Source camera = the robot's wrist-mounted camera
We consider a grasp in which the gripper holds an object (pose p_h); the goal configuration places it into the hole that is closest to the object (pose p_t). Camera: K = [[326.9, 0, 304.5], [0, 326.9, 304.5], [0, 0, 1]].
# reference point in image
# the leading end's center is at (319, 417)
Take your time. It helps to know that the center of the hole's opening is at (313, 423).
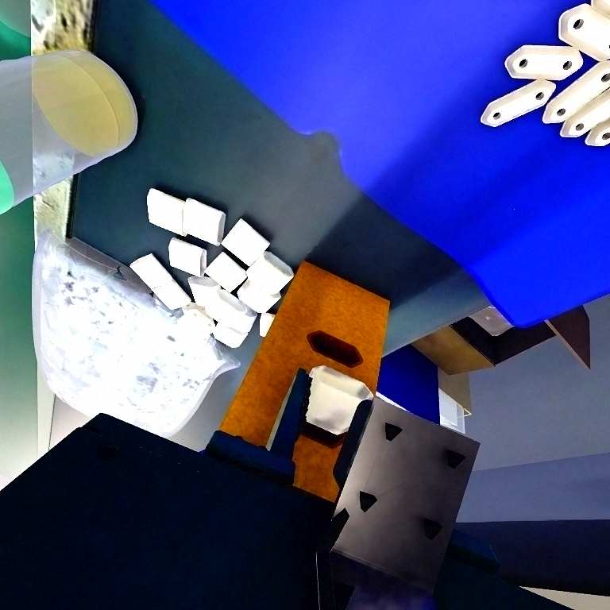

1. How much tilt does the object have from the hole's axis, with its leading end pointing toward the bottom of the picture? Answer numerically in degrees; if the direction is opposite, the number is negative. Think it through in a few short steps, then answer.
Leading end at (319, 417)
30 mm back along its center line: (342, 384)
If it were straight, that would be at (340, 396)
The difference has a component of 13.7 px toward the top of the picture
At about 1.8 px/mm, that's 13.7 / 1.8 = 7.6 mm
Its back end leans asin(7.6 / 30) = 15° that way, so its leading end points toward the bottom of the picture
So: 15
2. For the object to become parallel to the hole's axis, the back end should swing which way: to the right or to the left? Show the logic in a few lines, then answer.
Leading end at (319, 417)
30 mm back along its center line: (342, 384)
If it were straight, that would be at (340, 396)
The difference has a component of 3.5 px to the right
At about 1.79 px/mm, that's 3.5 / 1.79 = 2.0 mm
Its back end leans asin(2.0 / 30) = 4° that way, so its leading end points to the left
So: left
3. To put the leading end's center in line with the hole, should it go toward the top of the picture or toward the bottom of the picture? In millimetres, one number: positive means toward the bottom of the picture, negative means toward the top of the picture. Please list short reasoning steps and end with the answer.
Leading end at (319, 417), hole at (313, 423)
Gap along the axis ≈ 9.7 mm
Pushed straight in, it lands at (313, 423)
Its miss has a component of 0.6 px toward the bottom of the picture
Scale that way ≈ 1.67 px/mm
Offset = 0.6 / 1.67 = 0.4 mm
So: -0.4
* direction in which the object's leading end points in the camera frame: [-0.37, 0.77, 0.52]
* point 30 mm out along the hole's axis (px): (333, 403)
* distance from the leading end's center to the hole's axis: 0.4 mm
